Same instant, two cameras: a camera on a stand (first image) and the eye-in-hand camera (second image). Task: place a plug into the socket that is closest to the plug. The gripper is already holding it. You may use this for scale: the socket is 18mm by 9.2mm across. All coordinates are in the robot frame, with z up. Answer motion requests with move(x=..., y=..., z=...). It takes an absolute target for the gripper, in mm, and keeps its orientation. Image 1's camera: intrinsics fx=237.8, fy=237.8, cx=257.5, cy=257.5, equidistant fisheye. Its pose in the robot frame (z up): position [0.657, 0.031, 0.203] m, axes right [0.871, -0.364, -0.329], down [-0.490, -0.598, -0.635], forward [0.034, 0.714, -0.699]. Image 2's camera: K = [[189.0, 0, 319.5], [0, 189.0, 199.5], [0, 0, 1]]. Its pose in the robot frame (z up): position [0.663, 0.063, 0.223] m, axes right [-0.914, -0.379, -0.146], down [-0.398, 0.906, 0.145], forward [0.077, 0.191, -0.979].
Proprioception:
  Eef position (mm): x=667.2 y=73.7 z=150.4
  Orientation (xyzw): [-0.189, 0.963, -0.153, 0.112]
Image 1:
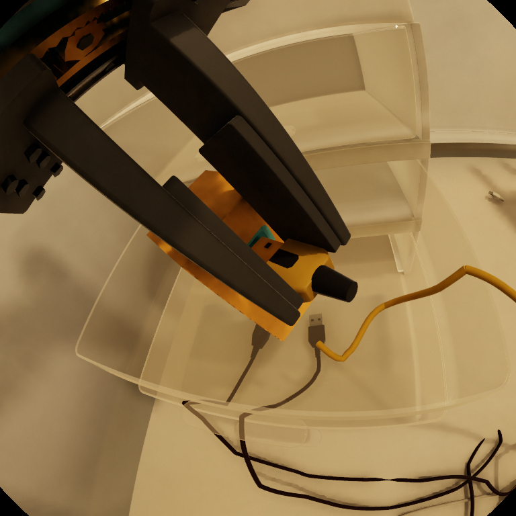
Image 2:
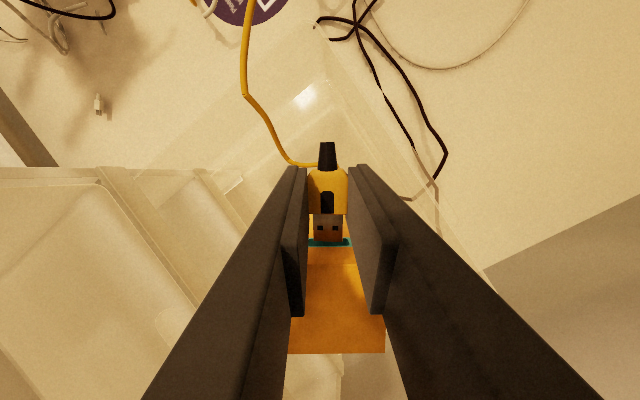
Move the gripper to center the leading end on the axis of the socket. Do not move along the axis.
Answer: move(x=667.5, y=73.8, z=147.1)
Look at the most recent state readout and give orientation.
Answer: [-0.189, 0.963, -0.153, 0.112]
